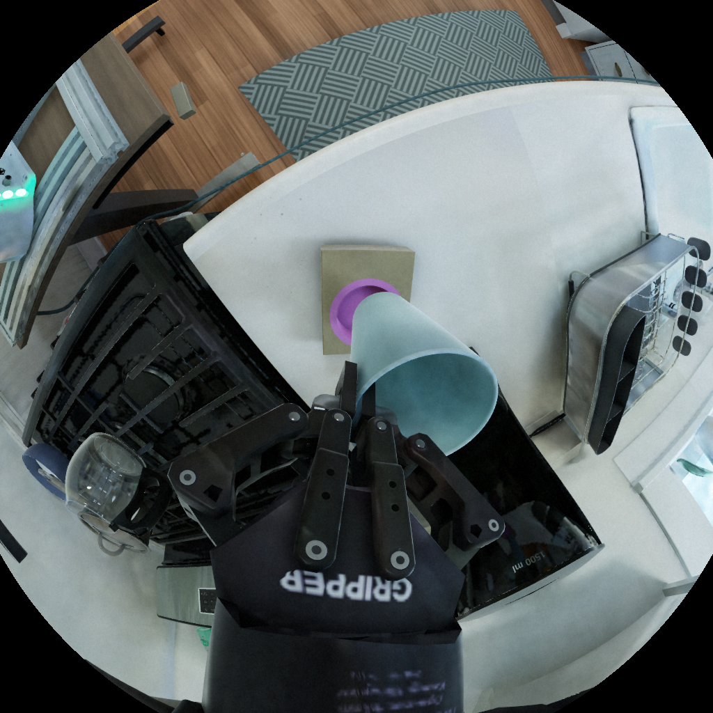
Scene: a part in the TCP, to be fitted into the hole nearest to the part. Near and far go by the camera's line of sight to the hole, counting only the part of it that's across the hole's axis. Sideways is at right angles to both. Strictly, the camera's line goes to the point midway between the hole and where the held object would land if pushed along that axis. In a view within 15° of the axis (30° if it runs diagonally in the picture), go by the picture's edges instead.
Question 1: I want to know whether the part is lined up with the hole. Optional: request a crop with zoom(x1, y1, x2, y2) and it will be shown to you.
zoom(280, 230, 540, 490)
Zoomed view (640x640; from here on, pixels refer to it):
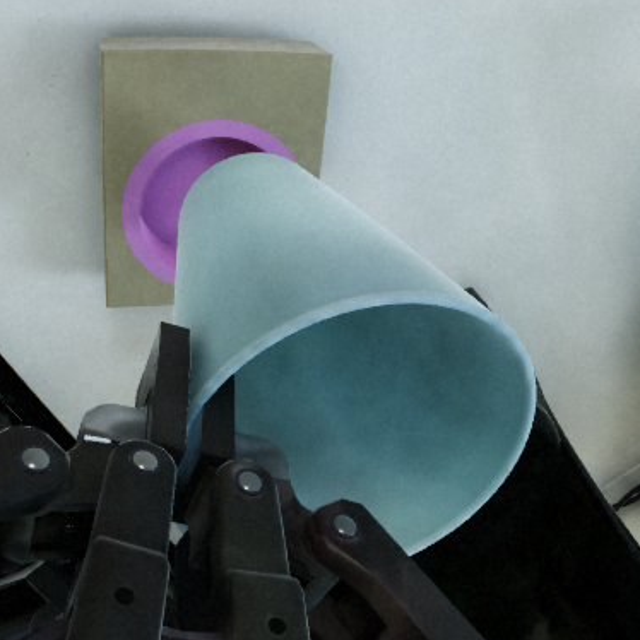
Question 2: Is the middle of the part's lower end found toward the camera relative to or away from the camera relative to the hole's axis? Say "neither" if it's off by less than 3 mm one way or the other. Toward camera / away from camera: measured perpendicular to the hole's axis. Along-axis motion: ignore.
Toward
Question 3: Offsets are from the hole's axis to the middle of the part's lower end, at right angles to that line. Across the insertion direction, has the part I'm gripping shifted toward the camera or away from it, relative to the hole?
It has shifted toward the camera.
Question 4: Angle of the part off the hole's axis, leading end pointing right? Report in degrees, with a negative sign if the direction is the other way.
1
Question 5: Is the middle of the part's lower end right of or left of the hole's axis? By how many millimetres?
11.2 mm right
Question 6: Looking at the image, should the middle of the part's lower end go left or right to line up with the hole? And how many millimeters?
11.2 mm left
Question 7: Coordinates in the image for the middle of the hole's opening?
(216, 210)
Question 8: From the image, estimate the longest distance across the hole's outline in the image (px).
153
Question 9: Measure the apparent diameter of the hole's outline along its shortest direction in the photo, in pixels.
138
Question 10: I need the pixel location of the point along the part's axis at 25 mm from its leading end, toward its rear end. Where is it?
(265, 250)
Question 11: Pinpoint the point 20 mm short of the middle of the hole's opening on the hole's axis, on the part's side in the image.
(224, 229)
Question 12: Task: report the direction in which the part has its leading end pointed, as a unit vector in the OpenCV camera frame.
[-0.12, -0.53, 0.84]
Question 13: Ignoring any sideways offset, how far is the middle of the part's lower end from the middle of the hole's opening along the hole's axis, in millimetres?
39.9 mm
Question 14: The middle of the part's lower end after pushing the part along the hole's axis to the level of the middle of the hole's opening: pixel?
(231, 182)
